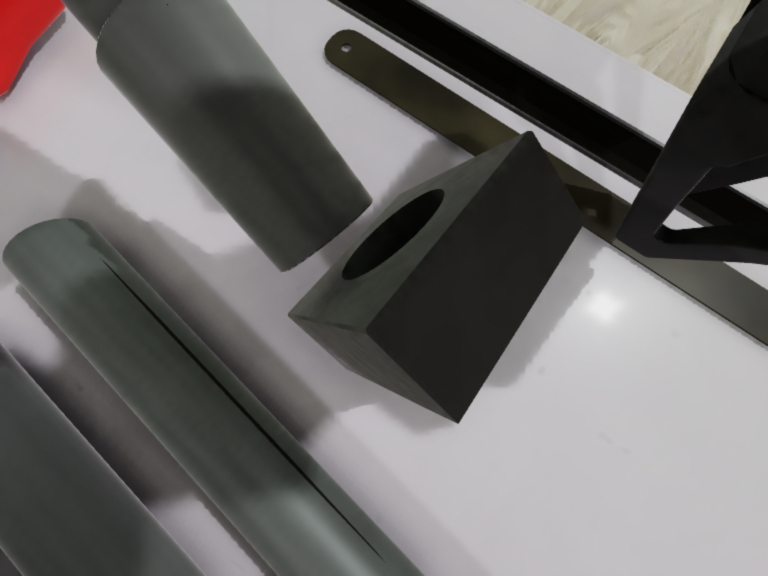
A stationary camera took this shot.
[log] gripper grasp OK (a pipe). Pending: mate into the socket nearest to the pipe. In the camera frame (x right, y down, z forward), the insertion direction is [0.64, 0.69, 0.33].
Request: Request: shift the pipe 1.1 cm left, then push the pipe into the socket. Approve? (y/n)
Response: No. That move goes the wrong way. Tilt the pipe's rear end 4° left and 2° toward the camera, pivoting on its leading end. Move the pipe 1.1 cm right. Then push it straight in.
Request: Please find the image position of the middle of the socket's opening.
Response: (390, 233)
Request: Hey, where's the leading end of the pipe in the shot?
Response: (327, 235)
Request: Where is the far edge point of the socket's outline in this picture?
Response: (379, 226)
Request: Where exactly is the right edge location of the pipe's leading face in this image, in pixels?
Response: (373, 199)
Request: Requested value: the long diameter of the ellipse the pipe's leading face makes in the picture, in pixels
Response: 117 px
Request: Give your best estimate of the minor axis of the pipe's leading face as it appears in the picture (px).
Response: 10 px
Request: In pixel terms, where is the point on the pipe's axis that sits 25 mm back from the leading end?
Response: (250, 140)
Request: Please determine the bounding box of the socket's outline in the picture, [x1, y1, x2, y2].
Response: [342, 188, 444, 279]
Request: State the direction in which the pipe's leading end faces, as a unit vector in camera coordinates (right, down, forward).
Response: [0.60, 0.75, 0.29]
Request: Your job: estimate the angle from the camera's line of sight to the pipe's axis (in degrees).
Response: 85°
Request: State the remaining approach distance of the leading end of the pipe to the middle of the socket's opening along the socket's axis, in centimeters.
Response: 0.9 cm
